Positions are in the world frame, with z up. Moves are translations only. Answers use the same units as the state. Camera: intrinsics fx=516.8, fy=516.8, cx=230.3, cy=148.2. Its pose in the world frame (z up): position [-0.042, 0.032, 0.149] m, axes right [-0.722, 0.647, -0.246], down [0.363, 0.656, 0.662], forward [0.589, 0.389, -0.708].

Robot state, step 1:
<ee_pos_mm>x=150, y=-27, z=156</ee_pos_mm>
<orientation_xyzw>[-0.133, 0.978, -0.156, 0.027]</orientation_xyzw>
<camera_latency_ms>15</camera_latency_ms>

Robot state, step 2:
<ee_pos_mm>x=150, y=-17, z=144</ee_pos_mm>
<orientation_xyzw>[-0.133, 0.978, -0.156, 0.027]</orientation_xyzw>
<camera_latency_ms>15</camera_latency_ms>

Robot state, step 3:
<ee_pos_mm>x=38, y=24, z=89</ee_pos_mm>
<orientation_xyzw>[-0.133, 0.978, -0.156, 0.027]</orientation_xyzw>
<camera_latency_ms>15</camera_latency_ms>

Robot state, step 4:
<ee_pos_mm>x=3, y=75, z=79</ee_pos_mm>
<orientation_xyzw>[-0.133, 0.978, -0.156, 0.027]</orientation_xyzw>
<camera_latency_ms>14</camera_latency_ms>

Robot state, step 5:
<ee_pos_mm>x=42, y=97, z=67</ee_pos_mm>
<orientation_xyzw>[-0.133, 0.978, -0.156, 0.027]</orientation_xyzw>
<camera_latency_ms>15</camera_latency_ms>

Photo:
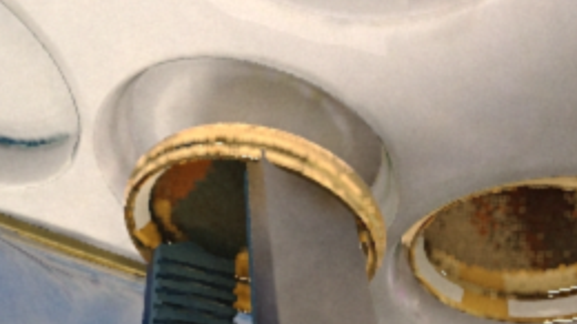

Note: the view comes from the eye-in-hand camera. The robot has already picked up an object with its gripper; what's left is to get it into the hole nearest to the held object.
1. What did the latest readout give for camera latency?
15 ms

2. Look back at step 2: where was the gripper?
x=150, y=-17, z=144

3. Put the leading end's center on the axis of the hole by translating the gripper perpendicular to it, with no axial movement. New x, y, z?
x=47, y=92, z=67

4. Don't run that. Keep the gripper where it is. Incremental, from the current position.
x=0, y=0, z=0
